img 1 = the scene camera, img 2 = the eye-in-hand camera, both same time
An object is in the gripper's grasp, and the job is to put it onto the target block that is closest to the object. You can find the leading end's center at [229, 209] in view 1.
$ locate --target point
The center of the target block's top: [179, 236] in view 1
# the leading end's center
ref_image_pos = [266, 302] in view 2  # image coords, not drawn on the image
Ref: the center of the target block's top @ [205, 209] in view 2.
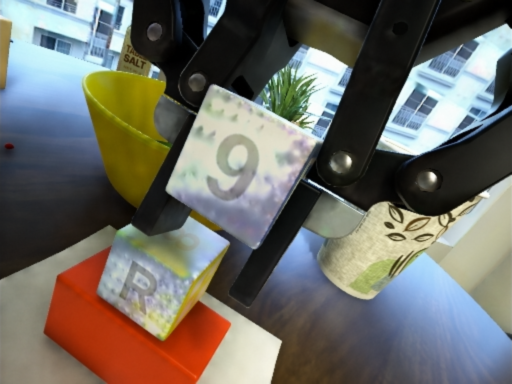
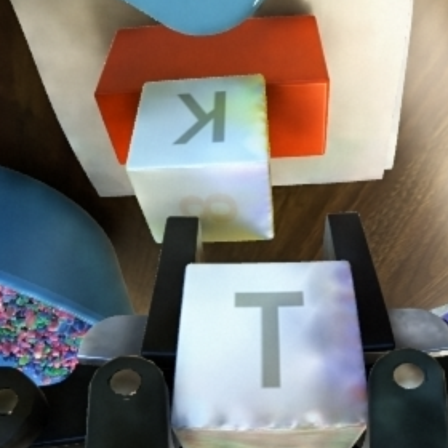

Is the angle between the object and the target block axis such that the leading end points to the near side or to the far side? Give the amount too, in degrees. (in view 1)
6 deg to the near side

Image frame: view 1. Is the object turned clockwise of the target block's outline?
Yes.

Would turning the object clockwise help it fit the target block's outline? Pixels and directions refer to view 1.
No.

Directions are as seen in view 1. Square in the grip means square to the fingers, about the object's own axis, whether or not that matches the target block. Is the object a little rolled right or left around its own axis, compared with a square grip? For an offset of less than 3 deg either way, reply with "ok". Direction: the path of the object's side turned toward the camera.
ok

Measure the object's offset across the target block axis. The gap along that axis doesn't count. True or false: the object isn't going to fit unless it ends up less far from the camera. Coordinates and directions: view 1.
False

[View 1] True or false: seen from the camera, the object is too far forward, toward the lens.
True

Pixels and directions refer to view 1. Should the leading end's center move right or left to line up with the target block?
left

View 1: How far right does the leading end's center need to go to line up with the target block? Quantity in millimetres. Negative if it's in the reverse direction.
-11.1

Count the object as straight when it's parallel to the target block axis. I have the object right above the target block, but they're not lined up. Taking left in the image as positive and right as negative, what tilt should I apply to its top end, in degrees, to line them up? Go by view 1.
2°

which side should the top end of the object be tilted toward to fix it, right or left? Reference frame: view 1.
left
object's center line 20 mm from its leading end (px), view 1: [260, 151]
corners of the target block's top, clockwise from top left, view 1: [115, 229], [169, 202], [232, 241], [193, 282]
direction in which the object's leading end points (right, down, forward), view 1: [-0.45, 0.85, 0.27]
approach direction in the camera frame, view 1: [-0.42, 0.82, 0.38]
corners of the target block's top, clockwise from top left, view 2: [123, 169], [270, 162], [274, 241], [154, 245]
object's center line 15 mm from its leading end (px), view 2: [267, 370]
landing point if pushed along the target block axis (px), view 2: [264, 217]
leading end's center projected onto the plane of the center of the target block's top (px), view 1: [204, 261]

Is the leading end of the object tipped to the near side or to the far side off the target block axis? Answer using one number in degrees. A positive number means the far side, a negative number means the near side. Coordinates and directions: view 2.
6

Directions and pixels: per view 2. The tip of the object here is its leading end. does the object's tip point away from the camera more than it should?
yes
